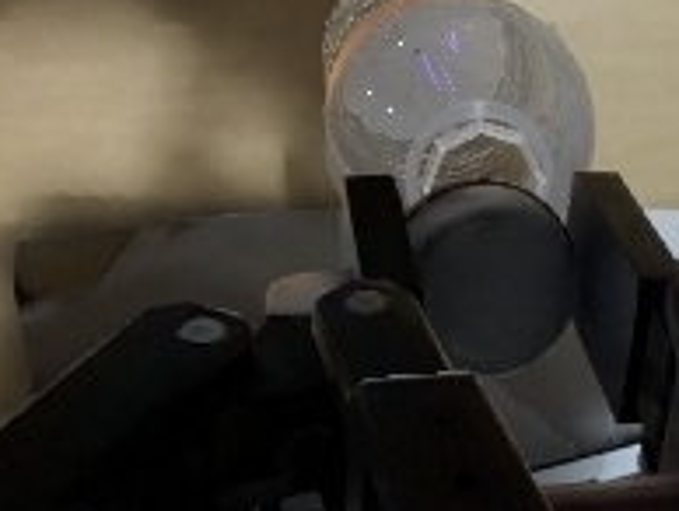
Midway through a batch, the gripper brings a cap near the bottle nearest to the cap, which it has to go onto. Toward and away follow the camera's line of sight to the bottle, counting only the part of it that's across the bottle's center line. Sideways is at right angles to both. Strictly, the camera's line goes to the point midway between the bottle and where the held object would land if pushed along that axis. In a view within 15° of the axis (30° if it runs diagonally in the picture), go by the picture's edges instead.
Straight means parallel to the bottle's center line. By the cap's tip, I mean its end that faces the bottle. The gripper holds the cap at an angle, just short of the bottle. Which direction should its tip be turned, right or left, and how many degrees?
Right, 5 degrees

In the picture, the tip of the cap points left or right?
left

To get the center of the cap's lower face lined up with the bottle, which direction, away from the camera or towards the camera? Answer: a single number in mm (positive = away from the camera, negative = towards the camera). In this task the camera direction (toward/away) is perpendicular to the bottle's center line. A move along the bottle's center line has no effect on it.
4.4

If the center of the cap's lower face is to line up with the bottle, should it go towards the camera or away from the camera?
away

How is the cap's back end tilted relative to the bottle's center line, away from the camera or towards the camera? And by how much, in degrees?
4 deg towards

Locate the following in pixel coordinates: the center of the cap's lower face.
[478, 275]

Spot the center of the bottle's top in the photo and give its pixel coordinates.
[484, 186]

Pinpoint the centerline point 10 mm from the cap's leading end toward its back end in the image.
[490, 290]

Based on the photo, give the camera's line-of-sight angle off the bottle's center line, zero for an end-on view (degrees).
16

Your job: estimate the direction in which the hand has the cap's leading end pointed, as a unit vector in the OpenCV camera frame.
[0.00, -0.06, 1.00]

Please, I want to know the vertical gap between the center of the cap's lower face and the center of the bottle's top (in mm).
56.3

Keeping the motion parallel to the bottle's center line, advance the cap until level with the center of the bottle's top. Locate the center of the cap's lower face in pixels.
[442, 182]

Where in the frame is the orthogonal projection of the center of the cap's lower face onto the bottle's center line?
[532, 279]
